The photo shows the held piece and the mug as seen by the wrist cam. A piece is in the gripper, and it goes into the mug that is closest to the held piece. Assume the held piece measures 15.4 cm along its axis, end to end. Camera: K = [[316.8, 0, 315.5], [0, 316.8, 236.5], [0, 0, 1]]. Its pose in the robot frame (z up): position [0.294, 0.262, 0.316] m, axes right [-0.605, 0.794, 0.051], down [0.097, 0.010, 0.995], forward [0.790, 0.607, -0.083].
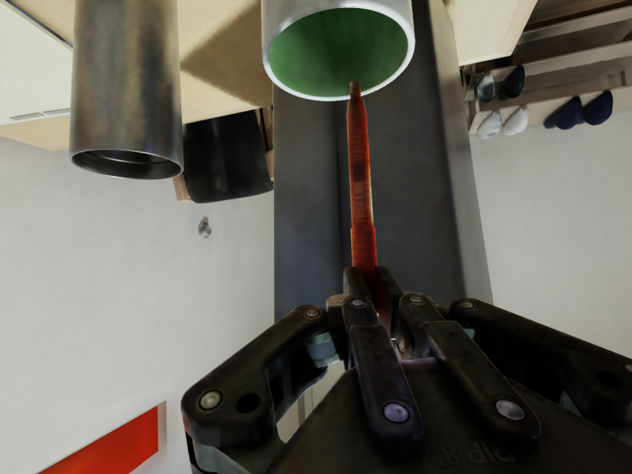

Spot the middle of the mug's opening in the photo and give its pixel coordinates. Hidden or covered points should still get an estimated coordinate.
(337, 63)

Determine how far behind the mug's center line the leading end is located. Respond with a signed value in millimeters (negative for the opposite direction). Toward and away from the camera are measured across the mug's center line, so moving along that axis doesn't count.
17.1

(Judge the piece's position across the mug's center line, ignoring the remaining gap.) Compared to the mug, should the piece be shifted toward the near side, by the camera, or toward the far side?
Toward the near side, 17.1 mm.

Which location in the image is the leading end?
(354, 83)

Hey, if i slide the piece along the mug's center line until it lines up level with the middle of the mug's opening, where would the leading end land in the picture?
(354, 78)

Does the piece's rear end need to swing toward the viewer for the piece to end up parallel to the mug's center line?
No

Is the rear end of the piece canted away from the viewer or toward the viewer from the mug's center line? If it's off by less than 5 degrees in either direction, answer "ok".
Toward

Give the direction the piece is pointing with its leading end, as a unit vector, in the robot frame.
[0.09, 0.11, -0.99]

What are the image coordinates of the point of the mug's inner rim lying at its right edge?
(408, 54)

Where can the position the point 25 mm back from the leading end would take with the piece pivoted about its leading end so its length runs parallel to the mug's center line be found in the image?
(357, 122)

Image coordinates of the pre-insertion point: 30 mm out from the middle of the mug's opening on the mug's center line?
(340, 114)

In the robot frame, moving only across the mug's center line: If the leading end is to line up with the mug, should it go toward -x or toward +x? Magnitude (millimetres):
5.5 mm -x

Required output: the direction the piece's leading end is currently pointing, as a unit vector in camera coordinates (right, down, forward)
[-0.02, -0.98, 0.22]

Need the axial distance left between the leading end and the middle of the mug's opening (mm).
3.5

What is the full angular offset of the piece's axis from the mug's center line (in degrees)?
8
